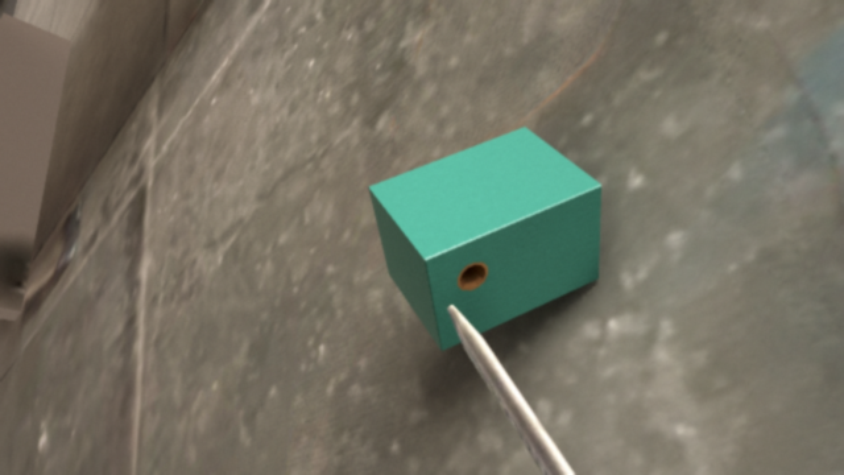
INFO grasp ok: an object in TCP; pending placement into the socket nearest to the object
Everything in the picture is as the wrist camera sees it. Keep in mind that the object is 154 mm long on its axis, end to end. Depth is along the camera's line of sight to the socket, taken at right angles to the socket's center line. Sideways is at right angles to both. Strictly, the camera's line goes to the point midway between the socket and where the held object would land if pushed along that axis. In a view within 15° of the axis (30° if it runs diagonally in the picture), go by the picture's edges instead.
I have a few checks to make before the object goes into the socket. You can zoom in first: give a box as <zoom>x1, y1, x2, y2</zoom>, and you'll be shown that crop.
<zoom>350, 220, 540, 410</zoom>
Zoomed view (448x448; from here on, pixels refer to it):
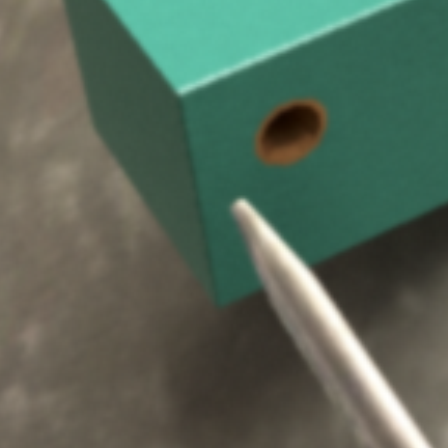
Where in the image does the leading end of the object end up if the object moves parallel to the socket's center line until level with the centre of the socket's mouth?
(210, 168)
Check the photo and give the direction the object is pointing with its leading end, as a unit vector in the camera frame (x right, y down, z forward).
[-0.36, -0.52, 0.78]
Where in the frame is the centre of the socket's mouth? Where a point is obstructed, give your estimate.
(291, 132)
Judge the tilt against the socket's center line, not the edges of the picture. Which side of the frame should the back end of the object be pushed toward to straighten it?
Right
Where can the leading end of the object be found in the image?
(239, 207)
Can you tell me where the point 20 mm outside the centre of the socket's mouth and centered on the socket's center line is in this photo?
(384, 244)
